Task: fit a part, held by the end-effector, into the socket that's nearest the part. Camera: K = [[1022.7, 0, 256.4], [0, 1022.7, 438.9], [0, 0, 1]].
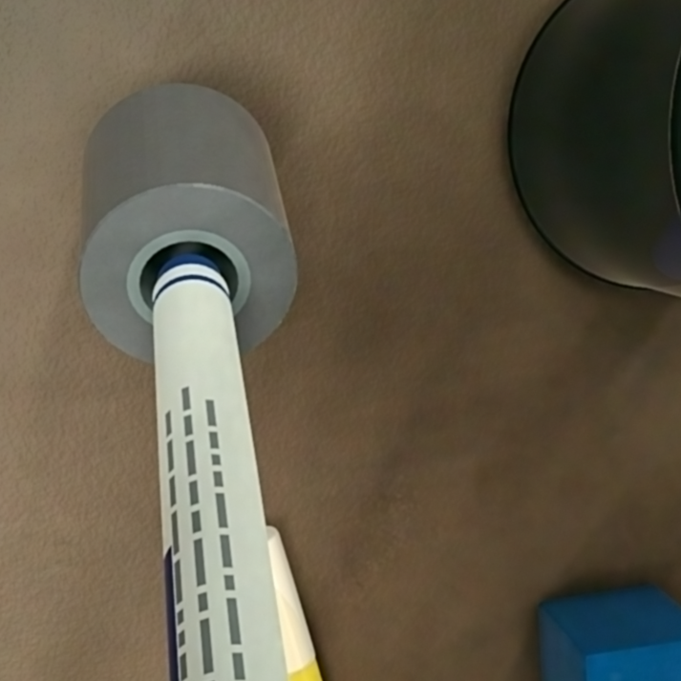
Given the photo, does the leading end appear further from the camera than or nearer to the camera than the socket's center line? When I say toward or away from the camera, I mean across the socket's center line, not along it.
nearer
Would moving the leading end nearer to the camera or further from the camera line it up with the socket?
further
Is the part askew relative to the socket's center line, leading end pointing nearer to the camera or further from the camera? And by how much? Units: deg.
further, 1 deg
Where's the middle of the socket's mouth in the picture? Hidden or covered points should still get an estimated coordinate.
x=189, y=284
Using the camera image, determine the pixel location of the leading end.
x=189, y=280
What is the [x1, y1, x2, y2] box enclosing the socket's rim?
[139, 241, 238, 323]
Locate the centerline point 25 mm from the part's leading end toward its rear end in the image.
x=197, y=366
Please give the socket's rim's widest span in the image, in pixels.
99 px
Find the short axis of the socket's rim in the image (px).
82 px
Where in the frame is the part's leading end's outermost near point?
x=186, y=253
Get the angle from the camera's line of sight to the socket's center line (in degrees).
34 deg
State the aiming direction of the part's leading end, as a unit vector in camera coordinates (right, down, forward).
[-0.10, -0.67, 0.74]
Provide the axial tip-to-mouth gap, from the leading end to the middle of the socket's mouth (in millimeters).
3 mm
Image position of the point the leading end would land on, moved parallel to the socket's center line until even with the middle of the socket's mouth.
x=188, y=272
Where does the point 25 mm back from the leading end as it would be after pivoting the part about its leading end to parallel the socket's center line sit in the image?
x=198, y=368
